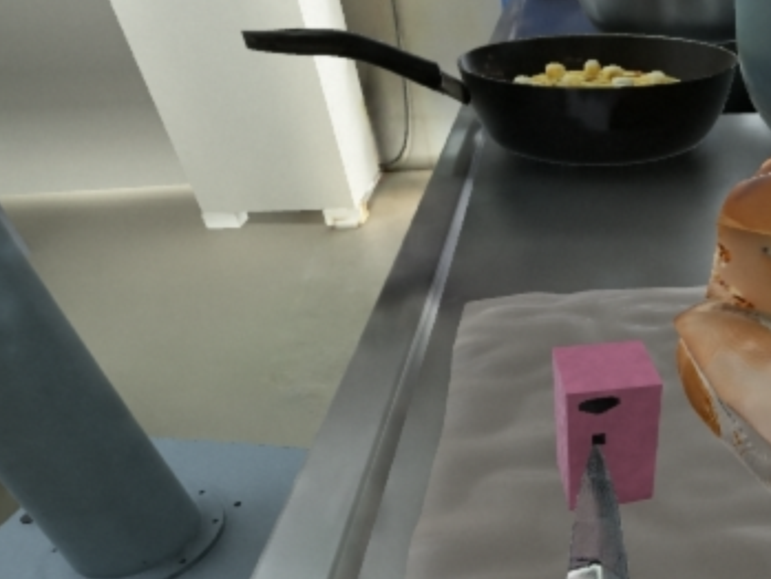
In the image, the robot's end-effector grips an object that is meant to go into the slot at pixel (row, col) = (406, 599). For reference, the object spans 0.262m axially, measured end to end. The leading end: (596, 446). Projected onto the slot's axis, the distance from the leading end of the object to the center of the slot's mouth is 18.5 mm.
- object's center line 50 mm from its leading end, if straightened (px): (629, 548)
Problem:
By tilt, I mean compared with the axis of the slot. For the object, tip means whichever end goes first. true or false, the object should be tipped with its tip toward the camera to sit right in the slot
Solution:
true
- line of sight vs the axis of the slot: 36°
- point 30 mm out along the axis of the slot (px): (617, 456)
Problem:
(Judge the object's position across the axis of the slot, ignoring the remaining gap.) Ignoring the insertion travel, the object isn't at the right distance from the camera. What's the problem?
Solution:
It's too far from the camera.
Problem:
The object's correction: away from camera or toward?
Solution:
Toward the camera.
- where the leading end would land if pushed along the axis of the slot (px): (586, 416)
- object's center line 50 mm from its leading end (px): (597, 543)
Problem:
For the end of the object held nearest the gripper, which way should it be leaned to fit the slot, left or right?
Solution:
right
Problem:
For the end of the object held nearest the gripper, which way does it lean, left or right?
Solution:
left
